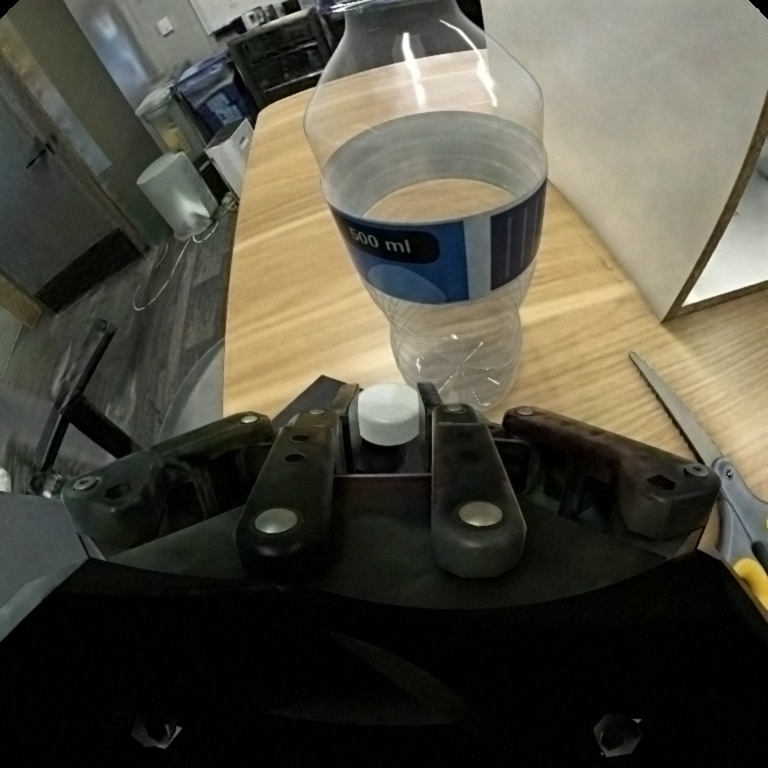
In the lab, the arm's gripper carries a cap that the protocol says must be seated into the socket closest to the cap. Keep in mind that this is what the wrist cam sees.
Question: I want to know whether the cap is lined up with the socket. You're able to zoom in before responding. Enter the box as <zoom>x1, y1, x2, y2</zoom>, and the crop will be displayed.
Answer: <zoom>290, 380, 450, 540</zoom>
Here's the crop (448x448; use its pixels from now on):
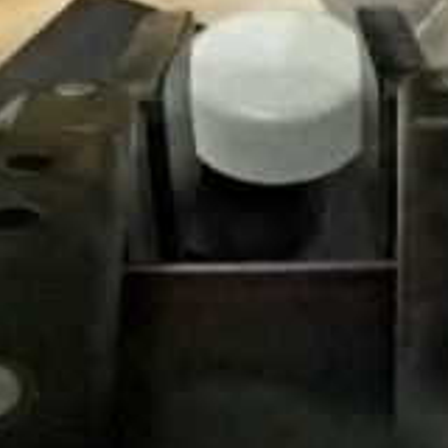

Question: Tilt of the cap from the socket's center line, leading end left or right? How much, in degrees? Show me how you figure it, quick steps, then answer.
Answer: Leading end at (278, 120)
10 mm back along its center line: (275, 62)
If it were straight, that would be at (288, 63)
The difference has a component of 12.7 px left
At about 7.59 px/mm, that's 12.7 / 7.59 = 1.7 mm
Its tail end leans asin(1.7 / 10) = 10° that way, so its leading end points right
Final answer: 10° right

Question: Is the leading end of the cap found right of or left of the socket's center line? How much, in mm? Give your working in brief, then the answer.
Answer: Leading end at (278, 120), socket at (240, 196)
Gap along the axis ≈ 14.5 mm
Pushed straight in, it lands at (265, 195)
Its miss has a component of 24.3 px right
Scale that way ≈ 6.85 px/mm
Offset = 24.3 / 6.85 = 3.5 mm
Final answer: 3.5 mm right

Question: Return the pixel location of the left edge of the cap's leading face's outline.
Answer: (187, 117)

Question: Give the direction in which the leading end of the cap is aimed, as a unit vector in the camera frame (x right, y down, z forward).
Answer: [0.04, 0.83, 0.55]

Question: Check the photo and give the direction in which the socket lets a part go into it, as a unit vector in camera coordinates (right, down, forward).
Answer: [-0.13, 0.82, 0.55]
